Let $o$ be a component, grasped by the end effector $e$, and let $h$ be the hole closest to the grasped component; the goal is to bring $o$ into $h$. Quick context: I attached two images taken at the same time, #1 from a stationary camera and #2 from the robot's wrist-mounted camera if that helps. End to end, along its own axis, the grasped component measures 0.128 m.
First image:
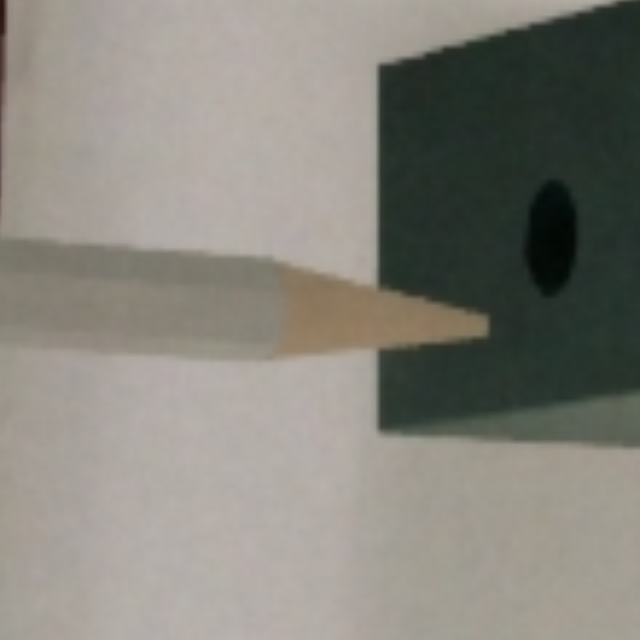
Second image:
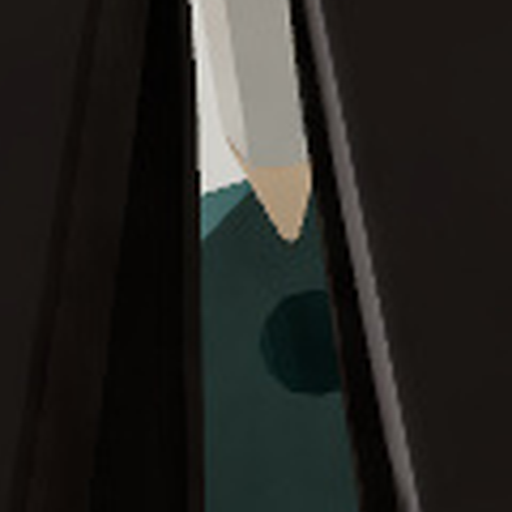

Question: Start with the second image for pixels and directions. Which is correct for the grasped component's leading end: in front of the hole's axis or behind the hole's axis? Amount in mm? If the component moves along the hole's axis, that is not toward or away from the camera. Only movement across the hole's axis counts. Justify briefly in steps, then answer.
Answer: The second image: leading end at (289, 231), hole at (316, 341)
The first image: leading end at (485, 326), hole at (551, 237)
Let g be the gap along the axis, d the offset away from the second image's camera, and s the offset to the right in the second image
s ≈ -0.5 mm
In the second image it looks 6.7 mm out along the axis: 0.41 g + 0.91 d = 6.7
In the first image it looks 3.6 mm out along the axis: 0.9 g + 0.24 d + 0.37 s = 3.6
Solving: g = 2.5 mm, d = 6.2 mm
=> 6.2 mm behind
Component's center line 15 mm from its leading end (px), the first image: (250, 309)
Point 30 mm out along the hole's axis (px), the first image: (73, 203)
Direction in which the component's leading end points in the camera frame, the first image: [0.85, 0.00, 0.52]
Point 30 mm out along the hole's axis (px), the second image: (278, 108)
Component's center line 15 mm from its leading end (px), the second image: (273, 115)
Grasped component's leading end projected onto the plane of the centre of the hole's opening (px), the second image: (293, 249)
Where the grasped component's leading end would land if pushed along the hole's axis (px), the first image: (523, 328)
